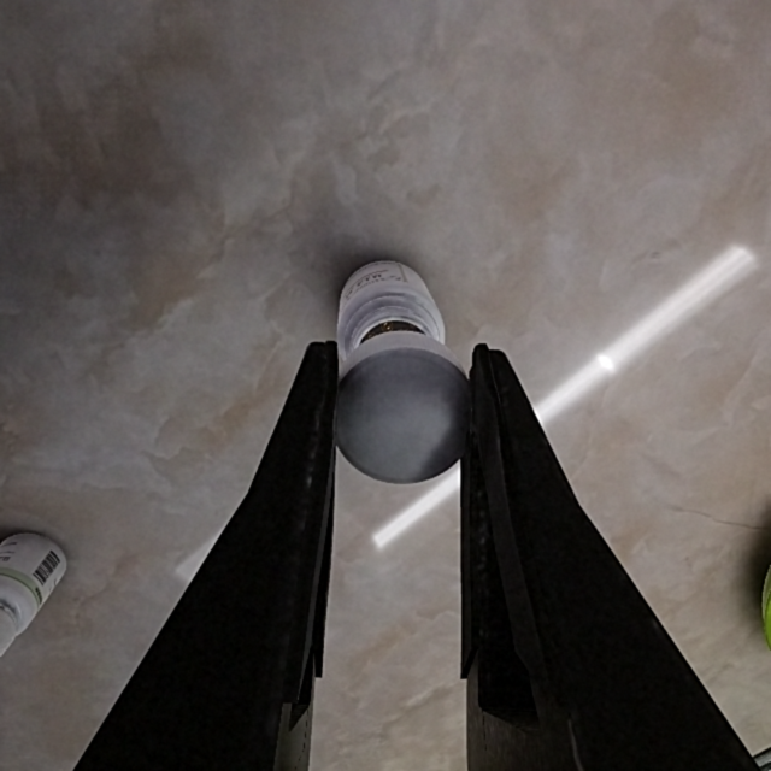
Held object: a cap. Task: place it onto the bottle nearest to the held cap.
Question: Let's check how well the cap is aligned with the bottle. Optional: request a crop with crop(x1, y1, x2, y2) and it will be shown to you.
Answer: crop(270, 180, 610, 520)
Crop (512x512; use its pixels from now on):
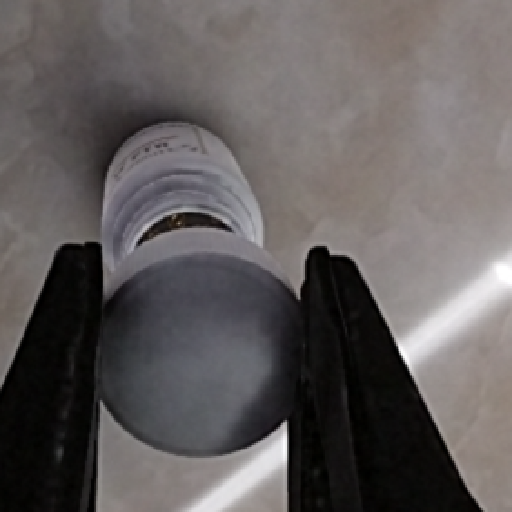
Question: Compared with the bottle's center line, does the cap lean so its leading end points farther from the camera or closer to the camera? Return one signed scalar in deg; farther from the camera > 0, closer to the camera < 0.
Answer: 5
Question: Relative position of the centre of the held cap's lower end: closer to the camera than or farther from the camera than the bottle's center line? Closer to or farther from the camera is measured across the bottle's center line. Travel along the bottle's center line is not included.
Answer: Closer
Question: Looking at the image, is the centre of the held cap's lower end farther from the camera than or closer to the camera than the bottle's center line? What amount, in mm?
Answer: Closer, 6 mm
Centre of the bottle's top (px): (188, 267)
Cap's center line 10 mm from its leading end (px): (201, 352)
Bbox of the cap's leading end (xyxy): [96, 227, 299, 416]
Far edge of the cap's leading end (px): (215, 415)
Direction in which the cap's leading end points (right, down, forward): [-0.02, -0.33, 0.94]
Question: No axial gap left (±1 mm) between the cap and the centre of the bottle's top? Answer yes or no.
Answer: No
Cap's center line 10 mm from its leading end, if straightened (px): (203, 358)
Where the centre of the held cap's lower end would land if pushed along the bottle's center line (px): (181, 238)
